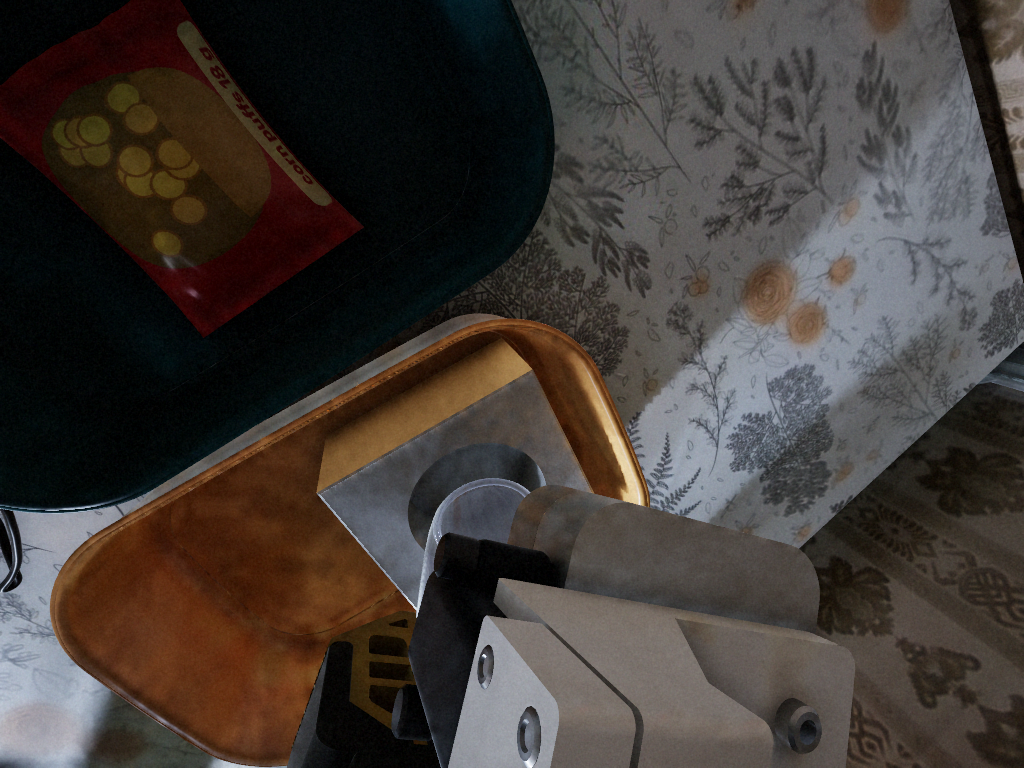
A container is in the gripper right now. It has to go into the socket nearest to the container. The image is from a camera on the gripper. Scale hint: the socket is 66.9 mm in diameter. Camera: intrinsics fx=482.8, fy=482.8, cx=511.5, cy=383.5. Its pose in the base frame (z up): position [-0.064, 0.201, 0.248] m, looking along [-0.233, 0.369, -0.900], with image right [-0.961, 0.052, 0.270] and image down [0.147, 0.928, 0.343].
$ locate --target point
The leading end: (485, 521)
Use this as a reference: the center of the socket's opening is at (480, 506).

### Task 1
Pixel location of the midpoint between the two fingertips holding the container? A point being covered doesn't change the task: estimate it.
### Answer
(419, 627)
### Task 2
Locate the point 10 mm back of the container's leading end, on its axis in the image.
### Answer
(489, 535)
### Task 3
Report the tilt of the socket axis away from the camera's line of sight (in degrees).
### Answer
37 deg
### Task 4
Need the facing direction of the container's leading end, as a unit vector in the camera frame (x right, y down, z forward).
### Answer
[-0.22, -0.41, 0.89]
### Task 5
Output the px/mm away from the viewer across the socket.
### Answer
1.7
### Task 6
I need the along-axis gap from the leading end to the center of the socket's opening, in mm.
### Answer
5.8 mm
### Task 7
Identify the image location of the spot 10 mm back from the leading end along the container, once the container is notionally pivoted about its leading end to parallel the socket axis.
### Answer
(490, 534)
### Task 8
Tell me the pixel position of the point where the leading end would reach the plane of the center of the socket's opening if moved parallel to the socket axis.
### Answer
(483, 513)
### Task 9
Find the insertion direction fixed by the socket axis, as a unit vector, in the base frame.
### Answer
[0.00, 0.00, -1.00]
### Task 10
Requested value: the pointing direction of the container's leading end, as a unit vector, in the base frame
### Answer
[-0.06, -0.06, -1.00]
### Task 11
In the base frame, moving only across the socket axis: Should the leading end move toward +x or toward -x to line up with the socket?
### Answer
+x
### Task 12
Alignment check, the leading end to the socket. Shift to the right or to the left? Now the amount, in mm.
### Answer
left, 0.2 mm
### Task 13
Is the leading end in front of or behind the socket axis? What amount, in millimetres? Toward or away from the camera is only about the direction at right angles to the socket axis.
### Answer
behind, 4.6 mm
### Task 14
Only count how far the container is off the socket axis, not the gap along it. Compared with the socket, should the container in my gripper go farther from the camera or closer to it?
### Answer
It should go closer to the camera.
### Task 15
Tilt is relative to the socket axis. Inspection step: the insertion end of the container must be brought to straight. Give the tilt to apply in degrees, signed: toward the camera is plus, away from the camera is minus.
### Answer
-3°
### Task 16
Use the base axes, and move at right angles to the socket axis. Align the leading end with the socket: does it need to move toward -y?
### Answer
yes
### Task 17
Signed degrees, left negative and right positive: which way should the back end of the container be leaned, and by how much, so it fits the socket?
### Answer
+4°
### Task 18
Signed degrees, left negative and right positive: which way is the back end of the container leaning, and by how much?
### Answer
-4°
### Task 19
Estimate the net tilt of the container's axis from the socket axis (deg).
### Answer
5 deg
